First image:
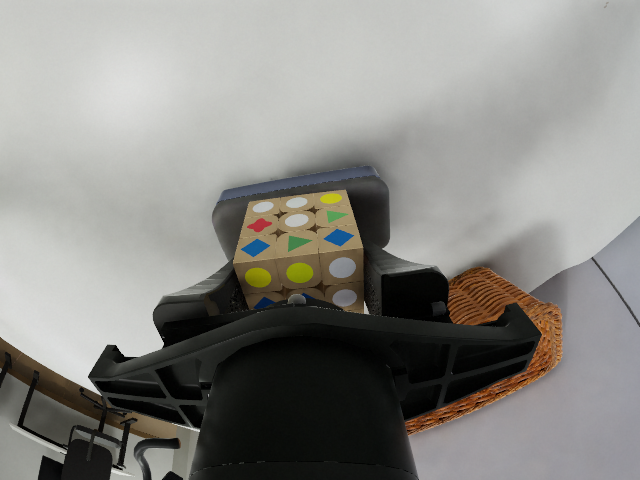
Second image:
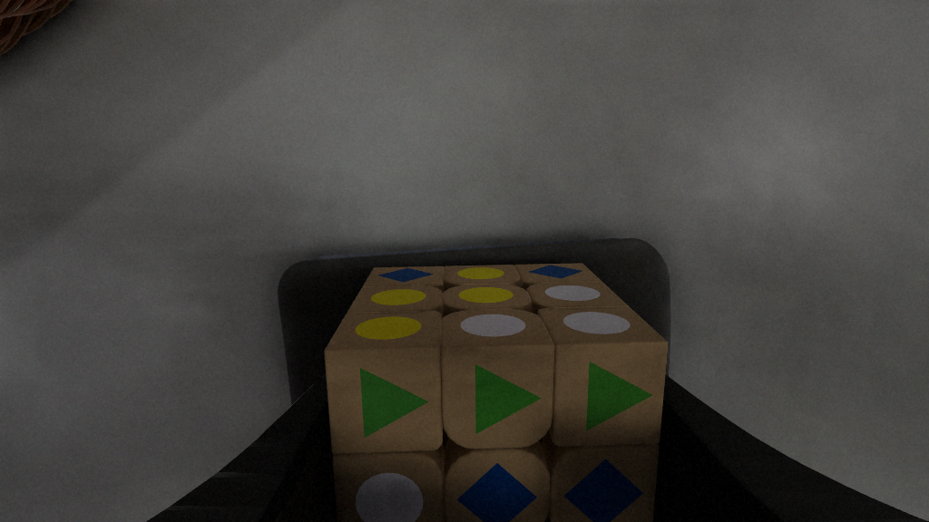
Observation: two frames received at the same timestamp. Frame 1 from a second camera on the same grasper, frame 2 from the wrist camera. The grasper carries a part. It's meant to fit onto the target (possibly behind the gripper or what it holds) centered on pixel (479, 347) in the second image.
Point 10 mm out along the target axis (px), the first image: (303, 243)
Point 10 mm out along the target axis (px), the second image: (481, 359)
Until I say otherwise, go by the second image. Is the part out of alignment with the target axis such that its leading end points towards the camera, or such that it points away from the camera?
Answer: Towards
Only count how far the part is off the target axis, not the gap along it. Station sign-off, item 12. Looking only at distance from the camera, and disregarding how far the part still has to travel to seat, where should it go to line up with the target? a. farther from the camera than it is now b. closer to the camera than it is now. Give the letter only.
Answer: b
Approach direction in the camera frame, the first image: [-0.07, -0.64, 0.77]
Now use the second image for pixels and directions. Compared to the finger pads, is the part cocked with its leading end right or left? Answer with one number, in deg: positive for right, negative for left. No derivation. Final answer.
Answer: 0
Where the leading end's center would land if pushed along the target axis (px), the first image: (303, 230)
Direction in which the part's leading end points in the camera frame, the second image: [-0.03, -0.23, 0.97]
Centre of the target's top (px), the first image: (302, 233)
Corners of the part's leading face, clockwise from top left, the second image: (372, 266), (583, 262), (575, 449), (383, 455)
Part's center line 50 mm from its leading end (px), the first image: (304, 293)
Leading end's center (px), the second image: (479, 362)
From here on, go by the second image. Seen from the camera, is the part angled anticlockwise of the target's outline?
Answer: No
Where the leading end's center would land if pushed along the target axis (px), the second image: (478, 356)
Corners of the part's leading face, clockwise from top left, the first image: (248, 201), (345, 189), (350, 265), (268, 274)
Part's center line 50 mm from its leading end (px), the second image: (496, 477)
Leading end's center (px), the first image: (303, 235)
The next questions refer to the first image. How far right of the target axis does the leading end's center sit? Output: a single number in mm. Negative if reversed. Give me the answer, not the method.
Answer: 0.2
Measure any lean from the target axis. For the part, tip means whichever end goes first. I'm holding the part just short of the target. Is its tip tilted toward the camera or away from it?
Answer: Away from the camera.
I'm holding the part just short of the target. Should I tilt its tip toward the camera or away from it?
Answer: Toward the camera.
